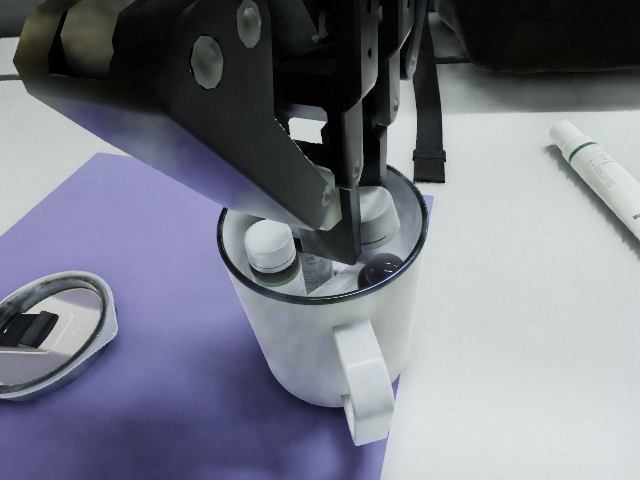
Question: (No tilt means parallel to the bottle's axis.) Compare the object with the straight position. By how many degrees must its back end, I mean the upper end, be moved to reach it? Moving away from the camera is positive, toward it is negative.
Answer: -4°
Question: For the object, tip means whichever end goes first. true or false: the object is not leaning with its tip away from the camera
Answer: true
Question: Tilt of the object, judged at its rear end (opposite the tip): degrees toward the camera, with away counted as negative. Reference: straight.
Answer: -4°
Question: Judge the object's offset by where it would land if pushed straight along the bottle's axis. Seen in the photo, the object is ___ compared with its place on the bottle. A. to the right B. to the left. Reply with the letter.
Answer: B
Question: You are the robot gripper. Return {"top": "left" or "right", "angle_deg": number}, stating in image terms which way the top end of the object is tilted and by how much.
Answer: {"top": "left", "angle_deg": 14}
